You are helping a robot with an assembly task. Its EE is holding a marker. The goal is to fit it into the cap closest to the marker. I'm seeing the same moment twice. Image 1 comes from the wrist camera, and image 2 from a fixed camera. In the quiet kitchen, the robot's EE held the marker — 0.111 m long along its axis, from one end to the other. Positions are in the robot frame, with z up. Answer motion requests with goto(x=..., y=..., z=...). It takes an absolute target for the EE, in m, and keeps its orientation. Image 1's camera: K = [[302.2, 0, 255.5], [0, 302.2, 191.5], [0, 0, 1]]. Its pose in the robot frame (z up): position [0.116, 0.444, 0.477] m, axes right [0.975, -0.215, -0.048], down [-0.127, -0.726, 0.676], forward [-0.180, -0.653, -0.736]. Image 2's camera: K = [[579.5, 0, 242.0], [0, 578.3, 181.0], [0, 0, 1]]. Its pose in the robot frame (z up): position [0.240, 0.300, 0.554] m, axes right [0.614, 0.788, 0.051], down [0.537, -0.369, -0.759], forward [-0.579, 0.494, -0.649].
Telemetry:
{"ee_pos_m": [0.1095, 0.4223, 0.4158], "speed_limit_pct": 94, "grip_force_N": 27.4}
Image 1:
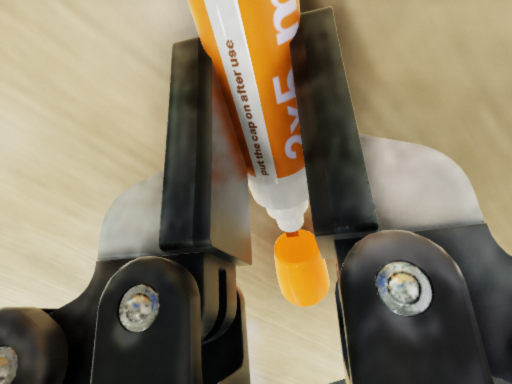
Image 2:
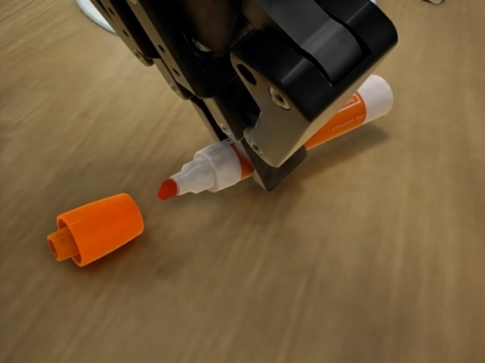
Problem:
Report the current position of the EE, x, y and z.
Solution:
[0.1095, 0.4223, 0.4158]
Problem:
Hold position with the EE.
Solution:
goto(x=0.1095, y=0.4223, z=0.4158)
